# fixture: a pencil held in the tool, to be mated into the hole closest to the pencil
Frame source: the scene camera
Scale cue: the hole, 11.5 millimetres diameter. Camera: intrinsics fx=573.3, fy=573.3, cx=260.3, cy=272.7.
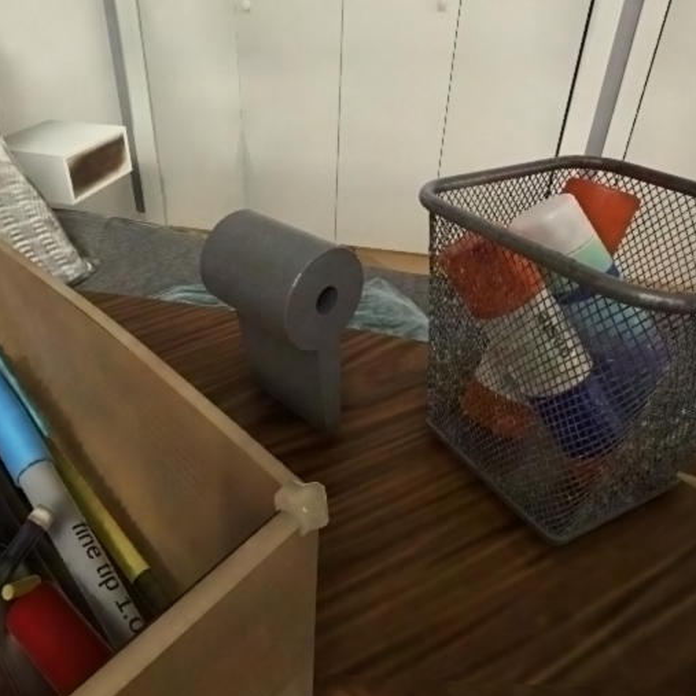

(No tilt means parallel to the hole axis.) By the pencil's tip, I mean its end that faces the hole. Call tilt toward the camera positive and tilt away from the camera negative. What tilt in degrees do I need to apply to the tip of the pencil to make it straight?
-13°
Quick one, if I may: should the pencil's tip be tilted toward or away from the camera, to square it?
Away
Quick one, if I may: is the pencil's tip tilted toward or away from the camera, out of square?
Toward
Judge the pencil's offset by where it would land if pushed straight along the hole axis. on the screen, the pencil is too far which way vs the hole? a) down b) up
b
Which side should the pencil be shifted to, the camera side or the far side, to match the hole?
The far side, 3 mm.
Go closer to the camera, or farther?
Farther.
